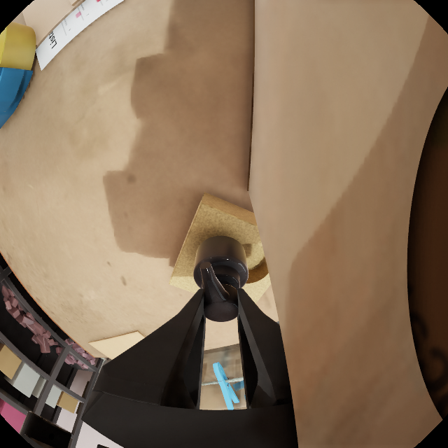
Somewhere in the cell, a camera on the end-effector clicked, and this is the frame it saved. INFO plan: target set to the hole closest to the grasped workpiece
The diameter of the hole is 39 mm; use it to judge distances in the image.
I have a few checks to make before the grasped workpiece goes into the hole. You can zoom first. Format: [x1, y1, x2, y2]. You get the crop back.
[160, 170, 330, 340]
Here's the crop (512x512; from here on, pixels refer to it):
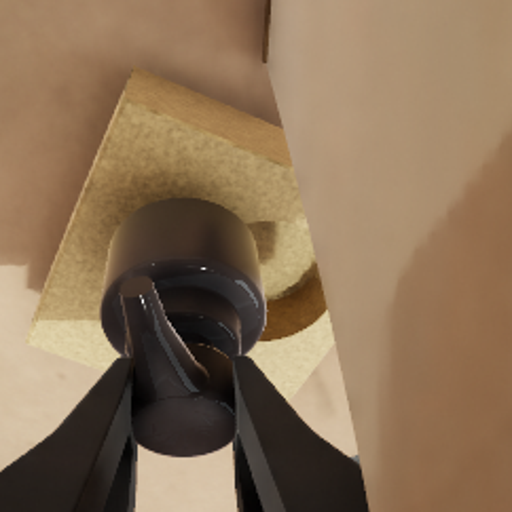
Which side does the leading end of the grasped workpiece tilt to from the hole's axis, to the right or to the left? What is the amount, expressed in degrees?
Left, 1°
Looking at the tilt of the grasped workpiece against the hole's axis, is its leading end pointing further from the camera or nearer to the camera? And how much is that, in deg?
Nearer, 4°
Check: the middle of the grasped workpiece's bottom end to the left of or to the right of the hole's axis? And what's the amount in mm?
Left, 20 mm
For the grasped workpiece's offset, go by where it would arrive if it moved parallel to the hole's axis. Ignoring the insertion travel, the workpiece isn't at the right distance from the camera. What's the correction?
Move it farther from the camera.
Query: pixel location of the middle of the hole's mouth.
(264, 285)
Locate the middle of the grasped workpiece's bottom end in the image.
(182, 259)
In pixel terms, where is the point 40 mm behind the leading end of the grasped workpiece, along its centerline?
(183, 390)
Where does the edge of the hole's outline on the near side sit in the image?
(262, 220)
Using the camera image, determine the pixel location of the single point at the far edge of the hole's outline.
(266, 341)
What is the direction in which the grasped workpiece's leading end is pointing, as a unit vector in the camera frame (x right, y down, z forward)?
[-0.02, -0.49, 0.87]
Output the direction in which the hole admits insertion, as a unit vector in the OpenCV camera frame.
[0.00, -0.42, 0.91]
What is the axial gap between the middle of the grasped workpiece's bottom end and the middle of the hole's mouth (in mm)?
6 mm
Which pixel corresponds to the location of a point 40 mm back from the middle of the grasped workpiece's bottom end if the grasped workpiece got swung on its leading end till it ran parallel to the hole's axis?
(179, 380)
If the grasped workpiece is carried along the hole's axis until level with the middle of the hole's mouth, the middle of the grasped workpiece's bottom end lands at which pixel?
(183, 245)
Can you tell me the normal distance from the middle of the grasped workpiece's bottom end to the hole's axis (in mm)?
24 mm
